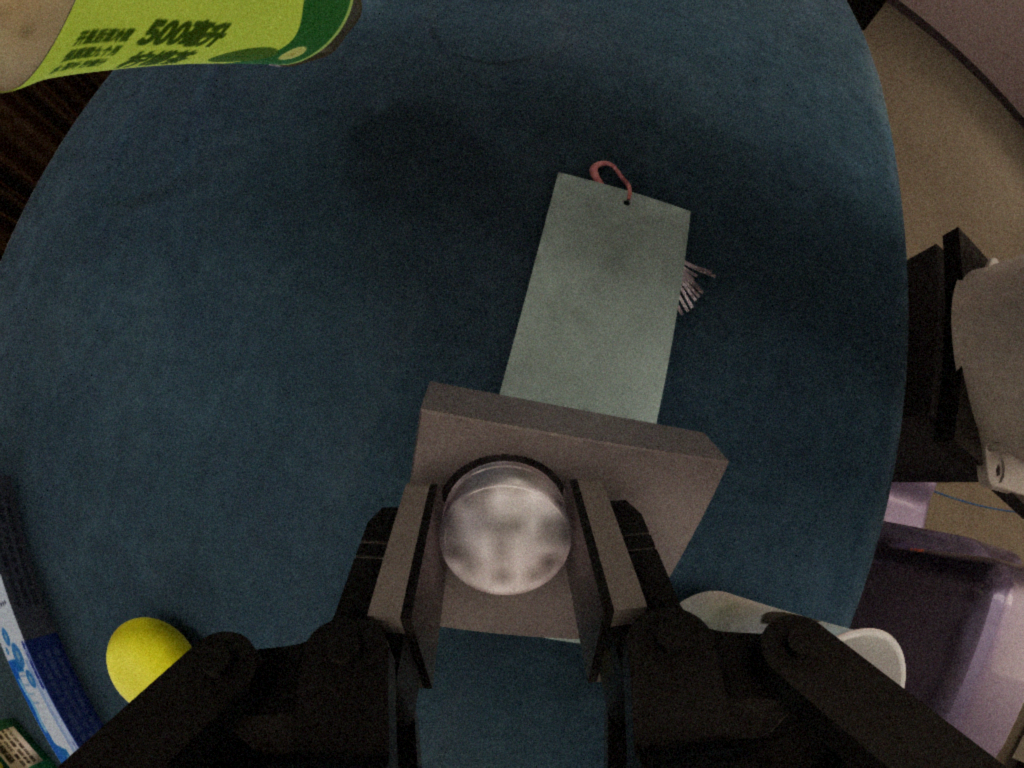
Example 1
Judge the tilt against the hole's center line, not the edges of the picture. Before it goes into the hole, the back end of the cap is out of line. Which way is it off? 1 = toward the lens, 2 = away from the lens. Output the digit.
1

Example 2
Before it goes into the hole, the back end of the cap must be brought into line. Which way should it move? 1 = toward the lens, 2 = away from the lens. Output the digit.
2

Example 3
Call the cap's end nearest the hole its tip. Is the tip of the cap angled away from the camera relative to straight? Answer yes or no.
yes
